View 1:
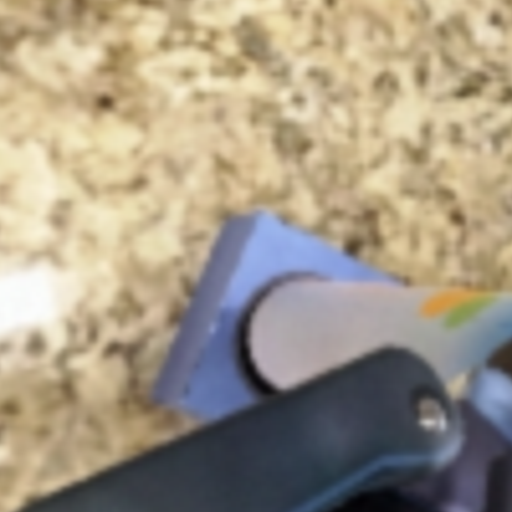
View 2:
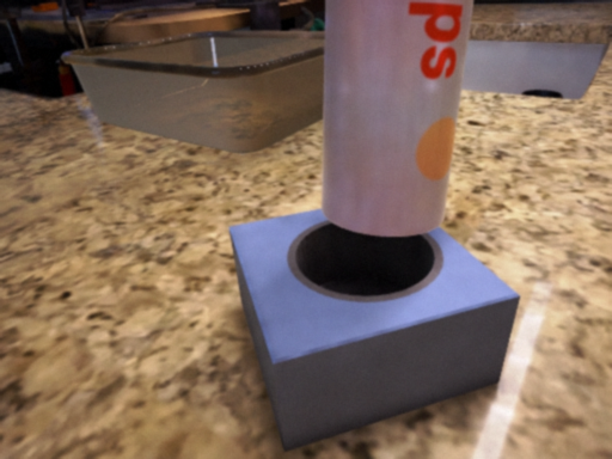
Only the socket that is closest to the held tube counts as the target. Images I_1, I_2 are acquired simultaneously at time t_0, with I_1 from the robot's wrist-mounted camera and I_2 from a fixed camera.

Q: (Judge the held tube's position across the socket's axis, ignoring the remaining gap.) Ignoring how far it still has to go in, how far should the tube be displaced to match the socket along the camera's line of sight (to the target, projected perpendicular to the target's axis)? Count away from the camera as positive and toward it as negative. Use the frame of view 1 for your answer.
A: +5 mm
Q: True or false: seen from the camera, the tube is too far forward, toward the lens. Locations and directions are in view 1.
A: True
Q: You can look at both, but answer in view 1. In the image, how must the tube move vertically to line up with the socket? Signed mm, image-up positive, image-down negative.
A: -2 mm
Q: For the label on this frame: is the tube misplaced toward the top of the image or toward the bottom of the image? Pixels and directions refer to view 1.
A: Top
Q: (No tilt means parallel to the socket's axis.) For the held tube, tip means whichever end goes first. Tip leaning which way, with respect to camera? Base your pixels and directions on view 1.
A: Away from the camera.
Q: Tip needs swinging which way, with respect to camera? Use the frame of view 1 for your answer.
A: Toward the camera.
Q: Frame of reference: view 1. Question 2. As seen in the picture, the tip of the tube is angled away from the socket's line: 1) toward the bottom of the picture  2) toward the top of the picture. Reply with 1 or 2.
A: 2
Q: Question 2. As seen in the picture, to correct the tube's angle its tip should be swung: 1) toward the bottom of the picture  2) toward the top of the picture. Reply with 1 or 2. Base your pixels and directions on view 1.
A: 1
